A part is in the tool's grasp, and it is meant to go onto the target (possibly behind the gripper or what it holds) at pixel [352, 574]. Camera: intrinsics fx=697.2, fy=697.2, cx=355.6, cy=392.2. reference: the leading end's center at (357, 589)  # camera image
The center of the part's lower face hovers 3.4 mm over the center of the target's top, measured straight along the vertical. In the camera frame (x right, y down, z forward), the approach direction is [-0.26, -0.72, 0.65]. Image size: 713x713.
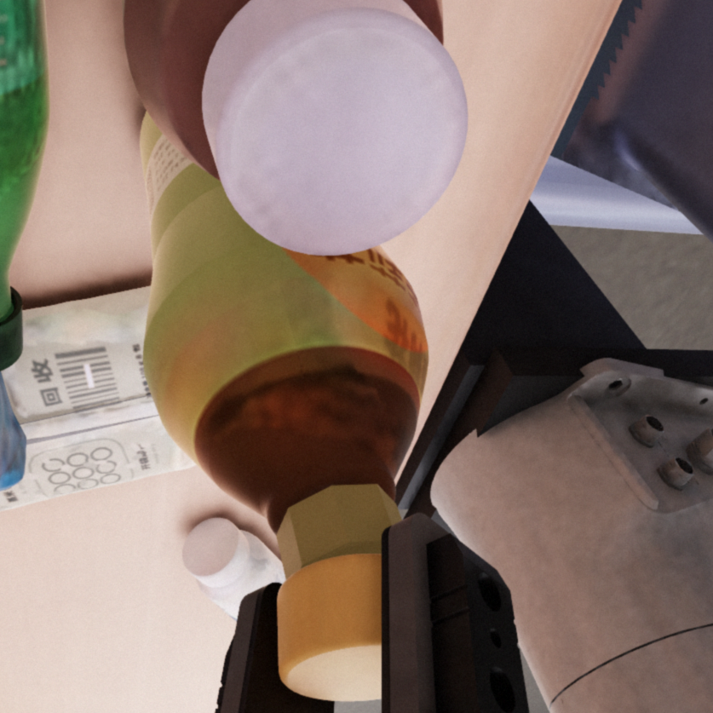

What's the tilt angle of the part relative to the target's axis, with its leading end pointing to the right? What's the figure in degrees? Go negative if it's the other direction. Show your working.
Leading end at (357, 589)
10 mm back along its center line: (361, 640)
If it were straight, that would be at (372, 638)
The difference has a component of 10.7 px to the left
At about 5.47 px/mm, that's 10.7 / 5.47 = 2.0 mm
Its back end leans asin(2.0 / 10) = 12° that way, so its leading end points to the right
Answer: 12
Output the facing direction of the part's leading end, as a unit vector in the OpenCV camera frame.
[-0.07, -0.75, 0.66]
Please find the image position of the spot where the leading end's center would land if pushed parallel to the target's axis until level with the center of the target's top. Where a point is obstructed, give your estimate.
(353, 573)
